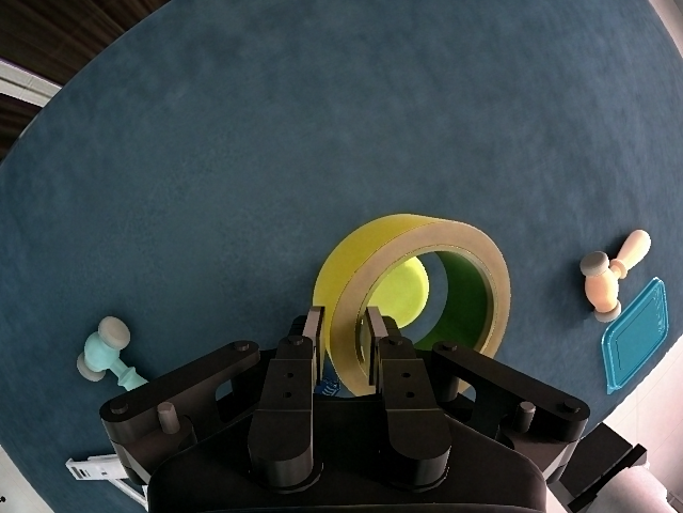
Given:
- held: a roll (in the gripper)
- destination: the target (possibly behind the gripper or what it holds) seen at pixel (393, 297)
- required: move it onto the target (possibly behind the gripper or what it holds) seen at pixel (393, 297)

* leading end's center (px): (396, 296)
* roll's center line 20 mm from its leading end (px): (409, 307)
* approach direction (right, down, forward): [-0.04, -0.11, 0.99]
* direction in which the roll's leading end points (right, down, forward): [-0.23, -0.18, 0.96]
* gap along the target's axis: 11 mm
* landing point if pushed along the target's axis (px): (392, 292)

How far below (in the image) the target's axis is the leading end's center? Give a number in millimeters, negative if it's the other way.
-3

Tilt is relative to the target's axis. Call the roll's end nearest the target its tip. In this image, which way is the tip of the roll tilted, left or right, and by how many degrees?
Left, 11 degrees

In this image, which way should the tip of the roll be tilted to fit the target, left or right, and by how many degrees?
Right, 11 degrees

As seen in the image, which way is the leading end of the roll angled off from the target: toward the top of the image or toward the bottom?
top

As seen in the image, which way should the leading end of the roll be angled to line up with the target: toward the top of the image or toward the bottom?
bottom
